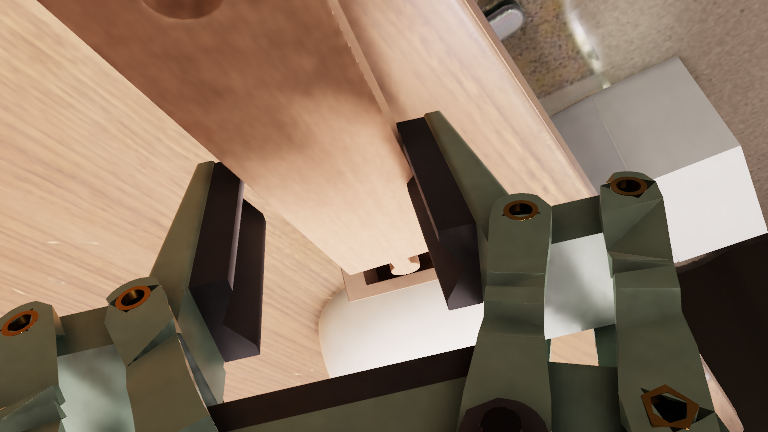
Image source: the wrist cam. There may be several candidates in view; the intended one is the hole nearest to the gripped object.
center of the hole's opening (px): x=409, y=257
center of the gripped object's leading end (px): x=406, y=261
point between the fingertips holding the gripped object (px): x=328, y=172
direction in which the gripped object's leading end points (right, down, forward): [0.26, 0.37, 0.89]
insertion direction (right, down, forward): [0.22, 0.07, 0.97]
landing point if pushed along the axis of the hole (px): x=408, y=261
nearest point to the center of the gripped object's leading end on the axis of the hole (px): x=407, y=257
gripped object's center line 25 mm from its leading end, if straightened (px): x=393, y=261
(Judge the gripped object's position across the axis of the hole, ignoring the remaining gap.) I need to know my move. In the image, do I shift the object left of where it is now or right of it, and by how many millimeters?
Right of it, 0.7 mm
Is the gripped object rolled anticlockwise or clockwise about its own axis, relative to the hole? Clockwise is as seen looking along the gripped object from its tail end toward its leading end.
anticlockwise
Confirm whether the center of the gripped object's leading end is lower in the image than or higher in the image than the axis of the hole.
lower
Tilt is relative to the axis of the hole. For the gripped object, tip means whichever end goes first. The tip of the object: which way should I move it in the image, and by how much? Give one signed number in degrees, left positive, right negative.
3.1°
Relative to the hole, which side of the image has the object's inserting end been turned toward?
Right
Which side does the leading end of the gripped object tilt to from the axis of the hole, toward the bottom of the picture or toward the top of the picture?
down
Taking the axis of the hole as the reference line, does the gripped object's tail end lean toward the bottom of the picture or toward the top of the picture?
up
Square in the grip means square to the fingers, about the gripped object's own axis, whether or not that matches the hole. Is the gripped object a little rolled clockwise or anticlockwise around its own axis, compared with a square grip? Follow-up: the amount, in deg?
0.1 degrees anticlockwise
